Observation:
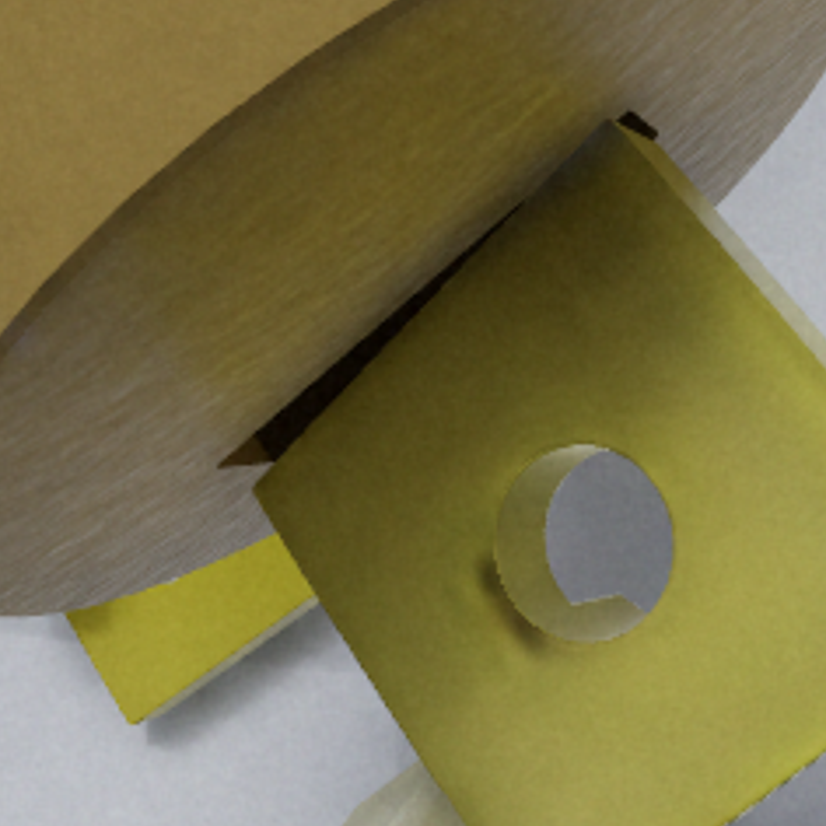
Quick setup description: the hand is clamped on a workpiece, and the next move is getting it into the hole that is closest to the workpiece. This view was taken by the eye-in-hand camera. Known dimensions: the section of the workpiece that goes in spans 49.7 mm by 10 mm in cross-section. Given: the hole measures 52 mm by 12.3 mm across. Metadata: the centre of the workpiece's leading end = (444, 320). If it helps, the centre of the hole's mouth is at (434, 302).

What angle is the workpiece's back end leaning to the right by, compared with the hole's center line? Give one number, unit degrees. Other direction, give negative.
0
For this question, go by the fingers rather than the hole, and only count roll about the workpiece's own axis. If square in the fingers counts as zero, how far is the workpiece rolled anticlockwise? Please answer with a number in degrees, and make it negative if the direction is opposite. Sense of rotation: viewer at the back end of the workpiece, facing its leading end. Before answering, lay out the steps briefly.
Across its leading end, its midline runs from (280, 489) to (632, 126)
Square in the fingers, that would run from (259, 488) to (646, 137)
So it's rolled about 8° anticlockwise
=> 8
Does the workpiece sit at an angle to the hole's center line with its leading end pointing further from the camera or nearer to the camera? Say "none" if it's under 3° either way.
Further
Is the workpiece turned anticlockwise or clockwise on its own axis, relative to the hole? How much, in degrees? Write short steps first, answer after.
Across its leading end, its midline runs from (280, 489) to (632, 126)
Matched to the hole, that would run from (262, 489) to (644, 135)
So it's rolled about 7° anticlockwise
=> Anticlockwise, 7°
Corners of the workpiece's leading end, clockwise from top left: (607, 114), (655, 138), (311, 489), (247, 490)
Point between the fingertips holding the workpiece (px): (732, 632)
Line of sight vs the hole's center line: 74°
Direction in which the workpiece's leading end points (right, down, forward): [-0.55, -0.72, 0.42]
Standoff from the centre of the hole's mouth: 2.8 mm
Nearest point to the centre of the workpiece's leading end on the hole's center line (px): (451, 325)
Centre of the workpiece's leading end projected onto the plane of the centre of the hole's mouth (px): (427, 297)
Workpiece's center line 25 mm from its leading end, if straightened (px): (606, 542)
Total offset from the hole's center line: 2.9 mm
